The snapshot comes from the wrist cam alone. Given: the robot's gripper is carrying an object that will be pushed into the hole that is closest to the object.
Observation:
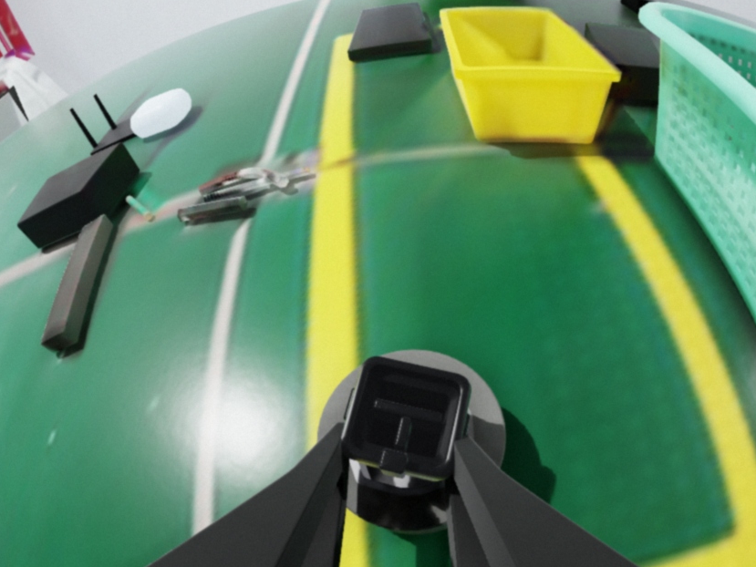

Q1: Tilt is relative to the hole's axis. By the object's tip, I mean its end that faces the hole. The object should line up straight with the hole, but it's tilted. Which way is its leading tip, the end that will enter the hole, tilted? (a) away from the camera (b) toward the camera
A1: a
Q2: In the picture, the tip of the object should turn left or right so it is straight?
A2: right
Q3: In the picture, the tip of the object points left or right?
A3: left
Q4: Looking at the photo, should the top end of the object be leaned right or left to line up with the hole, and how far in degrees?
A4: Left, 3°
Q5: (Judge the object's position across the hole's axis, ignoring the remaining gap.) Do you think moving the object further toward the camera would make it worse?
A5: Yes
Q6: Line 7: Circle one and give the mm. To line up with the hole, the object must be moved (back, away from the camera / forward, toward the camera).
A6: Back, away from the camera, 0.6 mm
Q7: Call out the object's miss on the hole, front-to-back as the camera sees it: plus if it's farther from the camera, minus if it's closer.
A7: -0.6 mm
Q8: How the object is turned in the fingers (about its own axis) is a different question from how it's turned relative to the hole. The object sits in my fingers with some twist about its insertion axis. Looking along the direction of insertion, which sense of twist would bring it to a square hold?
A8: Counterclockwise
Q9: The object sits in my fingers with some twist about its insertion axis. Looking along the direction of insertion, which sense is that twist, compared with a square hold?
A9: Clockwise
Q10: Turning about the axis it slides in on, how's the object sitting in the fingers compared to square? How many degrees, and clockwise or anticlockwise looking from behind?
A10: 13 degrees clockwise
